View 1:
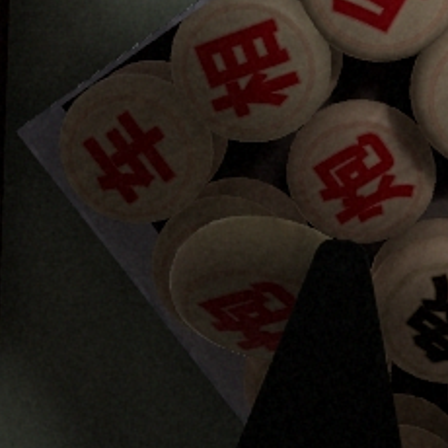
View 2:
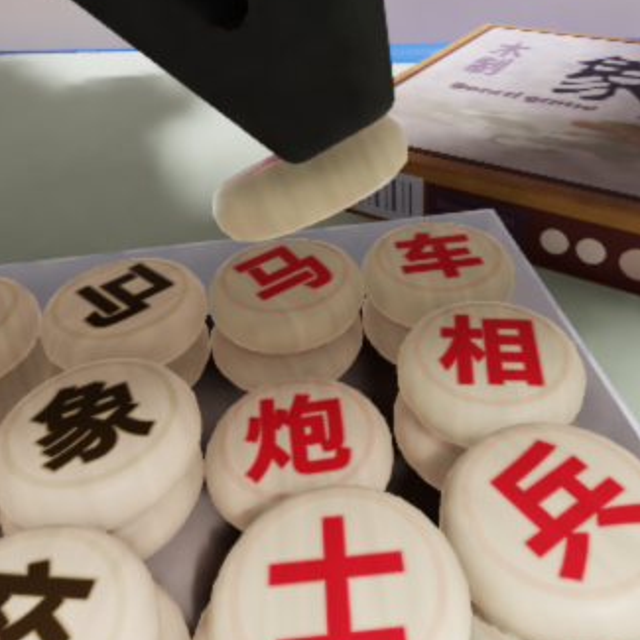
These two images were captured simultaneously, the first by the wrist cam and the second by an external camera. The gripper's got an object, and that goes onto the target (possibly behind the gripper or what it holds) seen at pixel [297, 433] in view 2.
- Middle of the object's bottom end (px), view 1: [273, 266]
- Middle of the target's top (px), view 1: [360, 181]
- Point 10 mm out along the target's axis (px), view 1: [361, 205]
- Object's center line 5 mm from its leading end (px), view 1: [267, 298]
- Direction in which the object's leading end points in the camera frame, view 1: [0.17, -0.63, 0.76]
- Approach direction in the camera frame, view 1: [0.10, -0.21, 0.97]
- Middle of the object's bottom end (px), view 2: [323, 203]
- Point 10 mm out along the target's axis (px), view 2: [290, 380]
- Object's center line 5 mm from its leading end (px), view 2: [307, 169]
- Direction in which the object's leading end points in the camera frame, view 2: [0.41, 0.89, 0.20]
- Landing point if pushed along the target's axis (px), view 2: [337, 377]
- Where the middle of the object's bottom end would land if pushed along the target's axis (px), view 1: [291, 178]

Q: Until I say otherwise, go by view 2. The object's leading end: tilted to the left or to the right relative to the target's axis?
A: Right

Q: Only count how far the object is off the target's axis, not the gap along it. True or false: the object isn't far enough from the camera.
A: False

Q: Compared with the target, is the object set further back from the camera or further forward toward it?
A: Further back

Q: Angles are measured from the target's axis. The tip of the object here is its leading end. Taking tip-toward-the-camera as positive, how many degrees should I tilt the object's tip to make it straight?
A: -20 degrees

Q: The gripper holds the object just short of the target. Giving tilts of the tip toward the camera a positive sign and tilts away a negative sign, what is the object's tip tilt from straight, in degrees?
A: +20°

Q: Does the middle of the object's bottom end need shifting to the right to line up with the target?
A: No
